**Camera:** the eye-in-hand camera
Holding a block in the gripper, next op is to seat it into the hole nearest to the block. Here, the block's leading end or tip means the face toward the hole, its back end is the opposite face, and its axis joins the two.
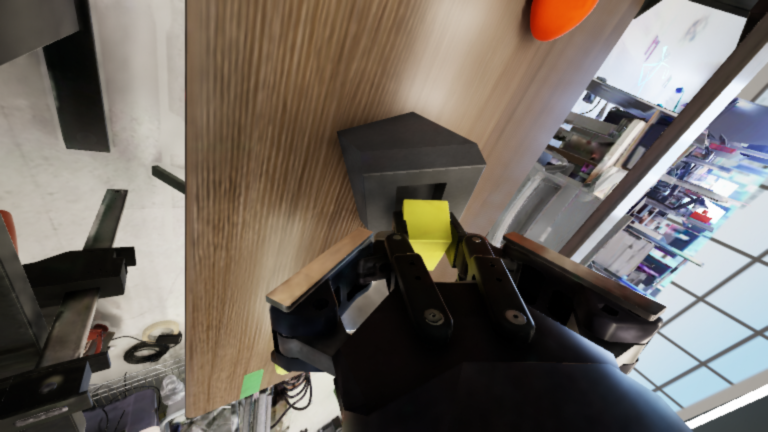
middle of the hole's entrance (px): (416, 211)
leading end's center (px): (419, 221)
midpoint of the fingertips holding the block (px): (421, 223)
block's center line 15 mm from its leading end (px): (420, 239)
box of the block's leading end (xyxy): [397, 198, 448, 237]
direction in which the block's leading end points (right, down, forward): [0.02, -0.87, 0.49]
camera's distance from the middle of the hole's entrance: 19.7 cm
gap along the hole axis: 10.1 mm
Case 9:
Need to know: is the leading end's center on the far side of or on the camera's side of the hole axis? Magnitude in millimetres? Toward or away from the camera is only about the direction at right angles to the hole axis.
1.9 mm to the camera's side
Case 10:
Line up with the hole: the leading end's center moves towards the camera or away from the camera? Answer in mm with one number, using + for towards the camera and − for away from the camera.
-1.9
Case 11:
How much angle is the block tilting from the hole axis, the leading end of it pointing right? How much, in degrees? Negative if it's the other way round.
8
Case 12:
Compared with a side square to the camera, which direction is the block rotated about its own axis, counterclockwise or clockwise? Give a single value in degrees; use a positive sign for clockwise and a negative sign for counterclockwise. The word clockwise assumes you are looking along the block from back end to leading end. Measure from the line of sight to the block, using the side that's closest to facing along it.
10
